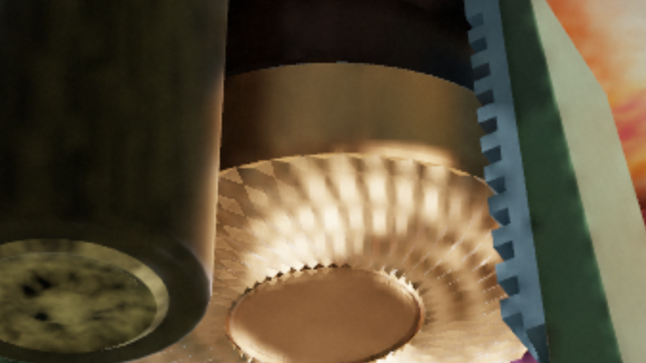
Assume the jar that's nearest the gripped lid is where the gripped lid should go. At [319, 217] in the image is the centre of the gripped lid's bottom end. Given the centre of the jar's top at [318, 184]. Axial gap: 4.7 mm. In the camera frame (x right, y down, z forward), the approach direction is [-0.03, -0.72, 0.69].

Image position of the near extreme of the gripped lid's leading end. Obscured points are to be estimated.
[318, 60]
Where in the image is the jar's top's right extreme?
[514, 182]
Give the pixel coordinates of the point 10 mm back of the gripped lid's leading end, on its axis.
[323, 291]
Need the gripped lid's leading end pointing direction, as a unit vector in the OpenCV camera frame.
[-0.08, -0.70, 0.71]
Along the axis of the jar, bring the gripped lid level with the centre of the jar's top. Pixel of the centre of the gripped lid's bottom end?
[319, 183]
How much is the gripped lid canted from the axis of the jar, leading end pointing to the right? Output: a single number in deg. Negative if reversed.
-2.6
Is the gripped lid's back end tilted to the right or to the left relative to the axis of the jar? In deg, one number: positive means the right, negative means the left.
2.6
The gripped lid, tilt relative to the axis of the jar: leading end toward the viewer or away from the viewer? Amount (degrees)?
Away, 1.2 degrees
